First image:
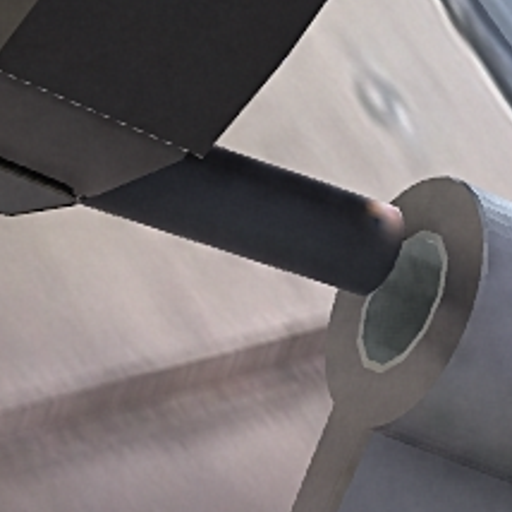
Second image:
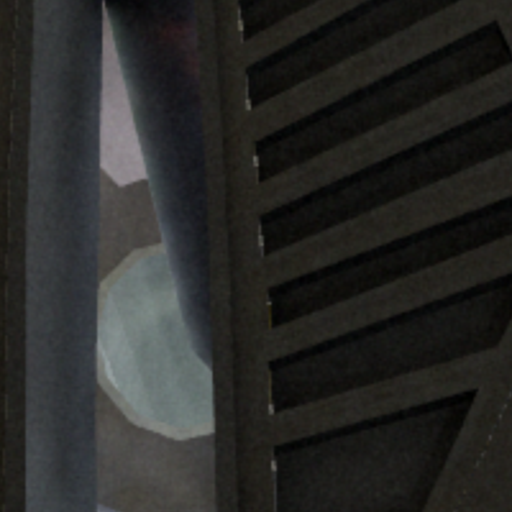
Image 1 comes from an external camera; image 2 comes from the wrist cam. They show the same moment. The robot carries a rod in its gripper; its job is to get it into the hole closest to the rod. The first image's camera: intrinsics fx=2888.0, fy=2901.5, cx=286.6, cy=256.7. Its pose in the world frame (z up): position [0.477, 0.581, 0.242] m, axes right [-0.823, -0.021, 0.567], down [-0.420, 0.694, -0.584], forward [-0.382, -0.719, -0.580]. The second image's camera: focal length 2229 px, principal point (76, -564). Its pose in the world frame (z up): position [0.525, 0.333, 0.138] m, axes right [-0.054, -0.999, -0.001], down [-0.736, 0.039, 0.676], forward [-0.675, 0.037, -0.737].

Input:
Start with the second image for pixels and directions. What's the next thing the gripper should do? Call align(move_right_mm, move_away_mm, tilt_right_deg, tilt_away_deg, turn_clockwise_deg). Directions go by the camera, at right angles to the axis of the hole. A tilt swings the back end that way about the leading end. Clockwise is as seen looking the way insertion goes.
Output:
align(-5.5, 2.3, -2, -5, 0)
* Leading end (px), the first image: (386, 254)
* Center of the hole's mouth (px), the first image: (401, 301)
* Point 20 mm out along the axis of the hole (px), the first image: (264, 245)
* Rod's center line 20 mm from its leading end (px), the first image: (241, 205)
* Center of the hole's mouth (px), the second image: (179, 336)
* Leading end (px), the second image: (242, 329)
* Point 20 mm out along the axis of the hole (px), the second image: (144, 226)
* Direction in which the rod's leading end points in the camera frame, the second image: [0.16, 0.79, 0.60]
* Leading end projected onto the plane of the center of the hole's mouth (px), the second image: (245, 341)
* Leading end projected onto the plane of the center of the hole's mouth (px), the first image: (400, 260)
